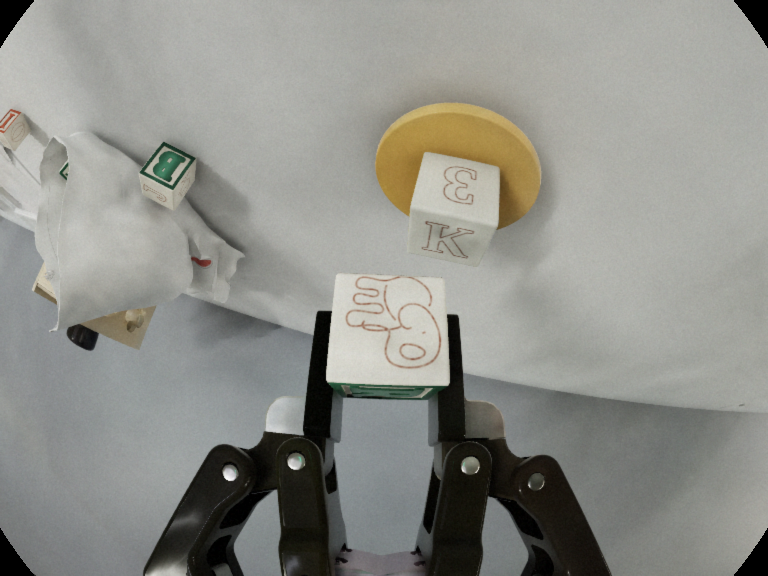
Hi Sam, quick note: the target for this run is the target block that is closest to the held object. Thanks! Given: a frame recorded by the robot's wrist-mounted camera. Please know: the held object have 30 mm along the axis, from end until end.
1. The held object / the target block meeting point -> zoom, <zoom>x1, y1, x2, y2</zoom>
<zoom>110, 70, 500, 460</zoom>
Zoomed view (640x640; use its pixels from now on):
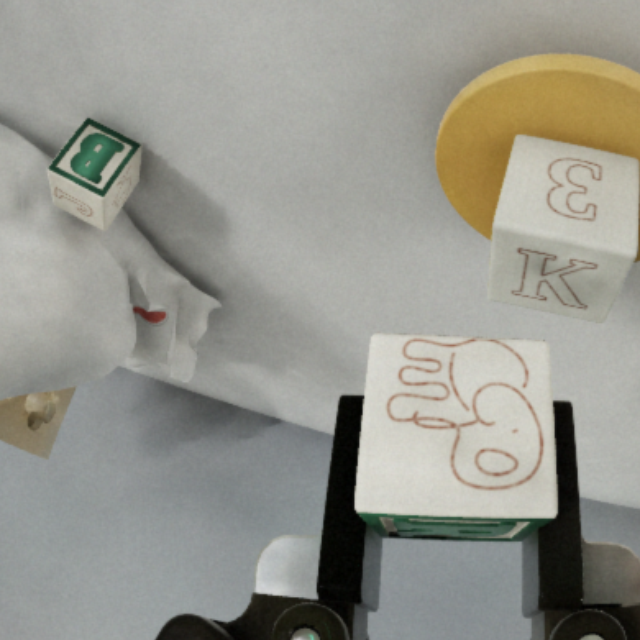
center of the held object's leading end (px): (456, 372)
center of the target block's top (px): (554, 280)
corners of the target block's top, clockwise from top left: (491, 224), (639, 255), (604, 326), (485, 301)
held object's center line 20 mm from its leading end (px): (454, 474)
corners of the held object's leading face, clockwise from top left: (370, 329), (550, 337), (521, 404), (384, 399)

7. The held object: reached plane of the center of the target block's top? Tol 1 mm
no
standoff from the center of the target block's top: 28.4 mm
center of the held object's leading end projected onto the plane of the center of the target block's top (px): (486, 255)
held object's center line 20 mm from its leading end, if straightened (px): (430, 472)

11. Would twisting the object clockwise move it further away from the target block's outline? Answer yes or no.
Yes

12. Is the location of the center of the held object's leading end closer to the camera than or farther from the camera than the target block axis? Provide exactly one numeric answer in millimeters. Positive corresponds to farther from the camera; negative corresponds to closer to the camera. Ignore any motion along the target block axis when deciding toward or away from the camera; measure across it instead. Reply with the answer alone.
-4.1

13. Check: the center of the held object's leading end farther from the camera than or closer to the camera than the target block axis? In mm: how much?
4.1 mm closer

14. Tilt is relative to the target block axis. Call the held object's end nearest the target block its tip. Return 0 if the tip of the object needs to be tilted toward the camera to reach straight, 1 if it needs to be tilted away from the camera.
0

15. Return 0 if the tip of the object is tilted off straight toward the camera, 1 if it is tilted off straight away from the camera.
1
